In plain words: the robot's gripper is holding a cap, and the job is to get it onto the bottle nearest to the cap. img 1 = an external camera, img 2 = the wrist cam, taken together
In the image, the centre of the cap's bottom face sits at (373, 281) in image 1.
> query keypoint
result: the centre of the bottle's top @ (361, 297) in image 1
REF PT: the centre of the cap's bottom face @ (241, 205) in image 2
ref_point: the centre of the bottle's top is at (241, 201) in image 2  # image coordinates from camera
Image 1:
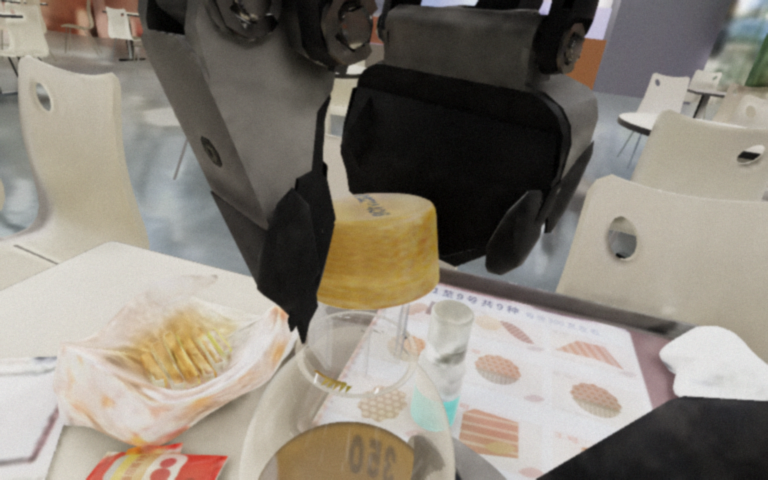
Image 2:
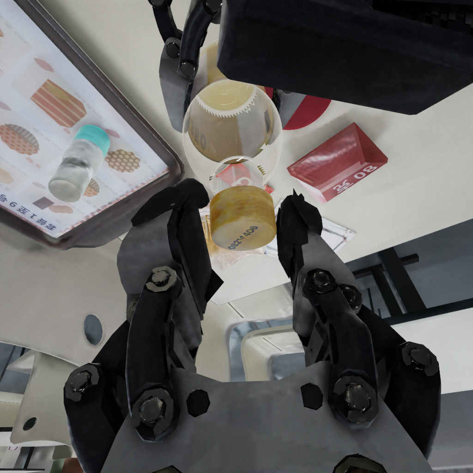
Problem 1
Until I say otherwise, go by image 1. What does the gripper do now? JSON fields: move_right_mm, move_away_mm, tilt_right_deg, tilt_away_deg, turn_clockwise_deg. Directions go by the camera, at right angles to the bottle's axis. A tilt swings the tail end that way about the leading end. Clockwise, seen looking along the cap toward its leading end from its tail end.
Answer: {"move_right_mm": -2.3, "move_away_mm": 2.0, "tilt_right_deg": 9, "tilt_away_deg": -10, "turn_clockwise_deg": 0}
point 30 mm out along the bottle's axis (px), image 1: (371, 173)
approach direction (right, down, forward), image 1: [-0.09, 0.89, 0.46]
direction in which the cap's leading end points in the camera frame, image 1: [0.06, 0.95, 0.30]
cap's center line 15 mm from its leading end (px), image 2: (243, 233)
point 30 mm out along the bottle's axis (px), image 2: (246, 249)
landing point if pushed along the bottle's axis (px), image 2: (240, 196)
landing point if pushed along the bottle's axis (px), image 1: (371, 303)
